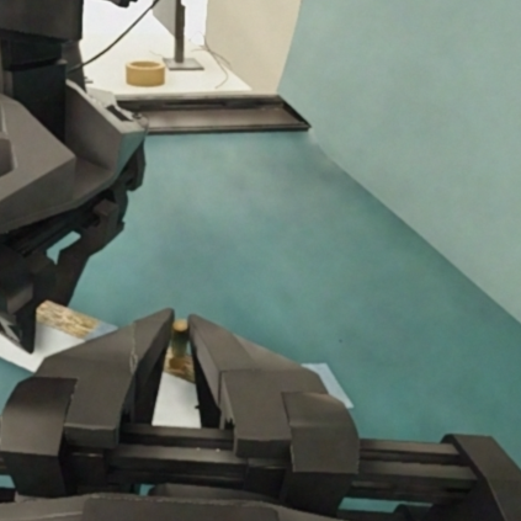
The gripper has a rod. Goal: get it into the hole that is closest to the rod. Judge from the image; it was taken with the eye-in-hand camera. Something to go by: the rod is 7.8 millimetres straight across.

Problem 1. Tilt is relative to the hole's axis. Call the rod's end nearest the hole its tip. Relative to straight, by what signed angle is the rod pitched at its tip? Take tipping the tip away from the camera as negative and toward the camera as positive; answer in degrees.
-11°
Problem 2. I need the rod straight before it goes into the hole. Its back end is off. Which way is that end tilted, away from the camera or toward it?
Toward the camera.
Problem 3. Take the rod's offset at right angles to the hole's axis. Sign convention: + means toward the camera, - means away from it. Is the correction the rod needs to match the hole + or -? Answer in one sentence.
The correction is +.
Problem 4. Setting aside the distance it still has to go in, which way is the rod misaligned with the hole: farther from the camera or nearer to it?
Farther
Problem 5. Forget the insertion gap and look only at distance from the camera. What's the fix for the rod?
Move it toward the camera.
